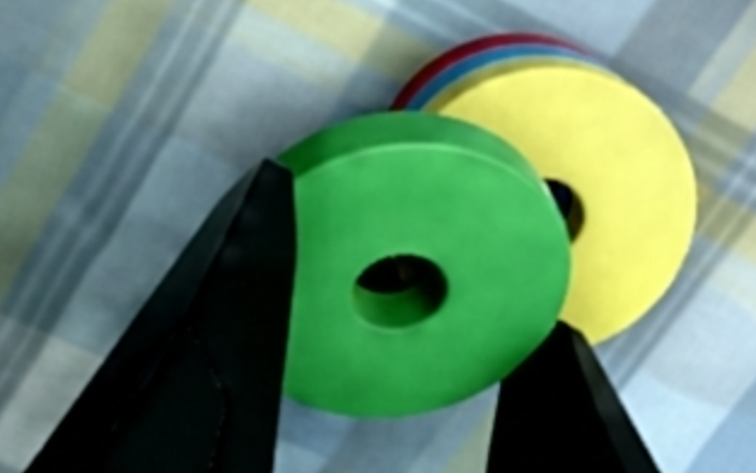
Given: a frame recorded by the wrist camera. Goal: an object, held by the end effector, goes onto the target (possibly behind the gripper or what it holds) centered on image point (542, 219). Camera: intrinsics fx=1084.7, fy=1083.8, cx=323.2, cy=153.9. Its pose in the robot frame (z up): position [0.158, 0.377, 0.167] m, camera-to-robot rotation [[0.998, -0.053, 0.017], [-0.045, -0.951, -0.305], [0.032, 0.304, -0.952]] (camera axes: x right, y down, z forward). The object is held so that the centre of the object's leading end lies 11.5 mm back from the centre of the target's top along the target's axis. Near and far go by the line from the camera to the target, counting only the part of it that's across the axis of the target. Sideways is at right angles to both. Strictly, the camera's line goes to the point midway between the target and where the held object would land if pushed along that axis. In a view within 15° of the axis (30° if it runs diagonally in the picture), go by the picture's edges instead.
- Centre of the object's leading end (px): [389, 255]
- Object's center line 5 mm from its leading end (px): [396, 279]
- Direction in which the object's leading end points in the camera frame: [-0.10, -0.53, 0.84]
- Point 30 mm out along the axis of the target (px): [601, 313]
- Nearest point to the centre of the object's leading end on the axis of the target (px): [562, 251]
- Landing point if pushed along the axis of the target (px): [382, 223]
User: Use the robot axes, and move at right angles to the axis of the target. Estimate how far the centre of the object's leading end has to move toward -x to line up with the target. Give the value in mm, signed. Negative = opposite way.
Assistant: -22.6
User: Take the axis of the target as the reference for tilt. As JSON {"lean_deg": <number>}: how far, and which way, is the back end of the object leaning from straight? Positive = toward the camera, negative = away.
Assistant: {"lean_deg": -15.0}
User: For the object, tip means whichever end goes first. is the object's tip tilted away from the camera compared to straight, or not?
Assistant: no
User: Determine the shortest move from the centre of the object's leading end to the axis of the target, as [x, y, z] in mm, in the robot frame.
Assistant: [22.6, -0.7, 0.0]
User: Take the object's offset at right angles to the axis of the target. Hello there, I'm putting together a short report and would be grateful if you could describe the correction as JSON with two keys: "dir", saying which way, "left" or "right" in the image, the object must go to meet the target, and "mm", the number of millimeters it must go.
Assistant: {"dir": "right", "mm": 20.9}
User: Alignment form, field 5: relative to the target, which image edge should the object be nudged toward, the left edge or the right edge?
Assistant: Right edge
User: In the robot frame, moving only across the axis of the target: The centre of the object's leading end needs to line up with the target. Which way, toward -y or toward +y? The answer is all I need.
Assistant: -y
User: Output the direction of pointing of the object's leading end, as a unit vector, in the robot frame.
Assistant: [-0.06, 0.25, -0.97]
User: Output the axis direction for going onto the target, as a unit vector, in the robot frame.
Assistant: [0.00, 0.00, -1.00]
